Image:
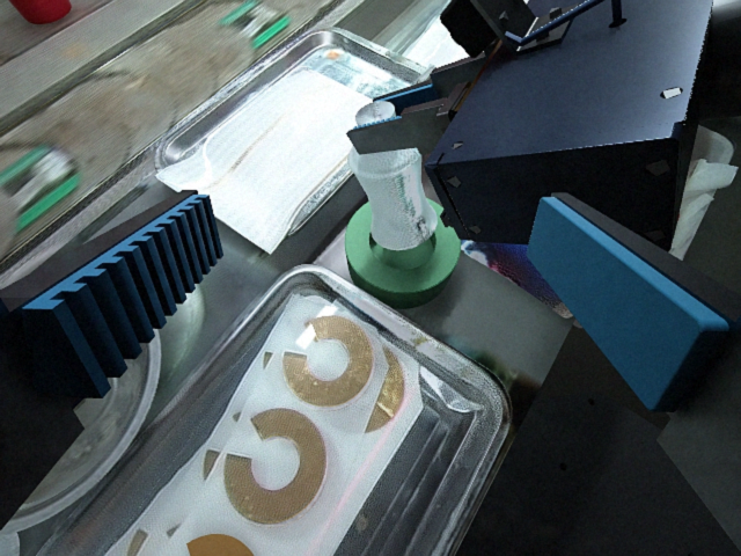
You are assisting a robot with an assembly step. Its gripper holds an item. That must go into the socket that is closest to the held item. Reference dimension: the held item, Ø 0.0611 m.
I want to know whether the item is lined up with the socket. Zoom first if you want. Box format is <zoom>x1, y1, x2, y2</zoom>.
<zoom>290, 30, 550, 290</zoom>
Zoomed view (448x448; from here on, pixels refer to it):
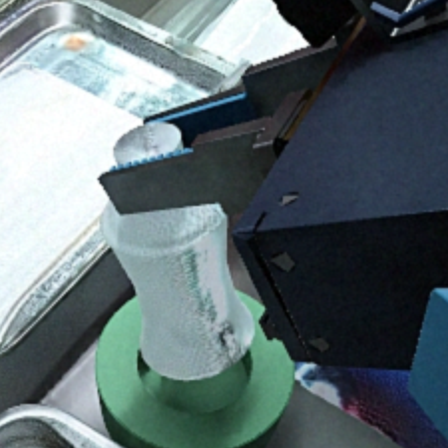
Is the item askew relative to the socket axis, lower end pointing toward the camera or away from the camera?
Toward
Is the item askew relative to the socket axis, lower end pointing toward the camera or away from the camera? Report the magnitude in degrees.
Toward, 6°
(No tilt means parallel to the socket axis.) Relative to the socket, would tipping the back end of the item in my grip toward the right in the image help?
Yes
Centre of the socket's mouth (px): (194, 361)
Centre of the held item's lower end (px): (195, 333)
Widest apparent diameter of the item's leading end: 117 px
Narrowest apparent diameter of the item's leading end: 86 px
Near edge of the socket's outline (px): (188, 413)
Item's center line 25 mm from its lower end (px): (187, 299)
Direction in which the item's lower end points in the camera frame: [0.25, 0.53, 0.81]
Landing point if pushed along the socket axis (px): (192, 359)
